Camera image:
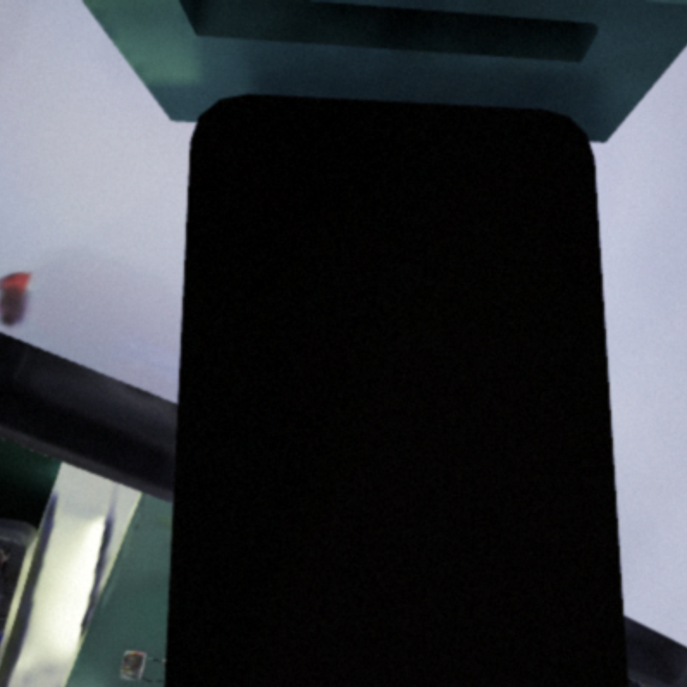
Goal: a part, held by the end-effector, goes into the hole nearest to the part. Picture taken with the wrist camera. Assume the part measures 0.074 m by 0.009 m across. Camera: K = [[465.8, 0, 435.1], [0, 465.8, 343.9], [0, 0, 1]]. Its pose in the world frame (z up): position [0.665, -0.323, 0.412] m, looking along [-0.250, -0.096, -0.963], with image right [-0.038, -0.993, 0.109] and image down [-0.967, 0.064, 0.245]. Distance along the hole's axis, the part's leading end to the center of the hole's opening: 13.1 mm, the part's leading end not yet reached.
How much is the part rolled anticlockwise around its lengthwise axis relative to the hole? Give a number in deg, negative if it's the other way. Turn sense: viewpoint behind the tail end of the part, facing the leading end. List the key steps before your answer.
Across its leading end, its midline runs from (225, 103) to (562, 120)
Matched to the hole, that would run from (225, 103) to (562, 120)
So it's rolled about 0°
Final answer: 0
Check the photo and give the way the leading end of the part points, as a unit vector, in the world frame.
[0.93, -0.06, -0.36]
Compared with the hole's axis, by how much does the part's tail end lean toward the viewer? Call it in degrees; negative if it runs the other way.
-1
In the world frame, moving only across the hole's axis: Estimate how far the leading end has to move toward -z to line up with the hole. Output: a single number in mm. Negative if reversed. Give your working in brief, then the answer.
Move to the right ≈ -0.4 mm, along [-0.05, -1.00, 0.04]
Move away from the viewer ≈ -4.9 mm, along [-0.37, -0.01, -0.93]
z: -0.4 × 0.04 + -4.9 × -0.93 = 4.5 mm
Final answer: -4.5
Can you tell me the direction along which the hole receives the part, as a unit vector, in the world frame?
[0.93, -0.06, -0.37]
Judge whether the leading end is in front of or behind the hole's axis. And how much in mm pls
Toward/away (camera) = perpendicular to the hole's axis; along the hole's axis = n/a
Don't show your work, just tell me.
4.9 mm behind
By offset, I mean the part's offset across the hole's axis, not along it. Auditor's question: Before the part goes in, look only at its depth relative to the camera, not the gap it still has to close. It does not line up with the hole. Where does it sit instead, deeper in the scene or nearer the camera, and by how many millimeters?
Deeper in the scene, 4.9 mm
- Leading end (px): (400, 112)
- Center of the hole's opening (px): (398, 29)
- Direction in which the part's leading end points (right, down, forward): [-0.02, -0.99, 0.12]
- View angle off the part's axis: 57°
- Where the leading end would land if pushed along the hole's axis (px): (400, 50)
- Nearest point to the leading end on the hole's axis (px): (398, 95)
